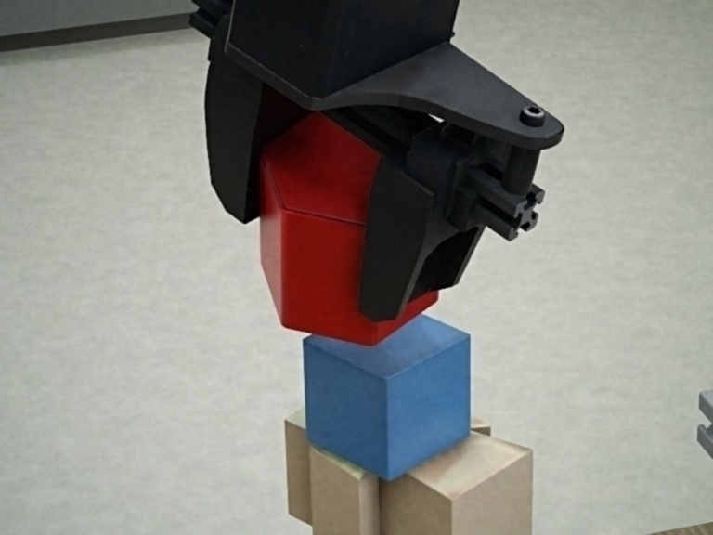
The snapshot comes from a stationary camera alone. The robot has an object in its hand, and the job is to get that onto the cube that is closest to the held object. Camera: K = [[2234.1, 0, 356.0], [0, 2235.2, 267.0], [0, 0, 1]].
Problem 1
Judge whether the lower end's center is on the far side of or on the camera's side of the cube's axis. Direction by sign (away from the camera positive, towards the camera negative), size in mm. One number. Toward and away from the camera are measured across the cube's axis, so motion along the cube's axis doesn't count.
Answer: -2.2
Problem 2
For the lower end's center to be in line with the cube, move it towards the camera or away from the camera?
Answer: Away
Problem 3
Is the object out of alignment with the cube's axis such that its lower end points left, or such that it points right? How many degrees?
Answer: 2.3° left
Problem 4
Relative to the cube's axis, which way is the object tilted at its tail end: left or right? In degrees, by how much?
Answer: 2.3° right
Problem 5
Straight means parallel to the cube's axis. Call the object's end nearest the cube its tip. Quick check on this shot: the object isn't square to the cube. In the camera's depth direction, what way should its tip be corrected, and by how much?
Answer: Toward the camera, 19.5°
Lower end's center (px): (348, 281)
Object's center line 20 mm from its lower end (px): (350, 223)
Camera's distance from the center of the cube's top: 55.8 cm
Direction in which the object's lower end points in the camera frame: [-0.02, 0.69, 0.72]
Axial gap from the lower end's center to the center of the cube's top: 16.7 mm
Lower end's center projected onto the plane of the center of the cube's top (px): (350, 341)
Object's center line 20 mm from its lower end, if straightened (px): (346, 207)
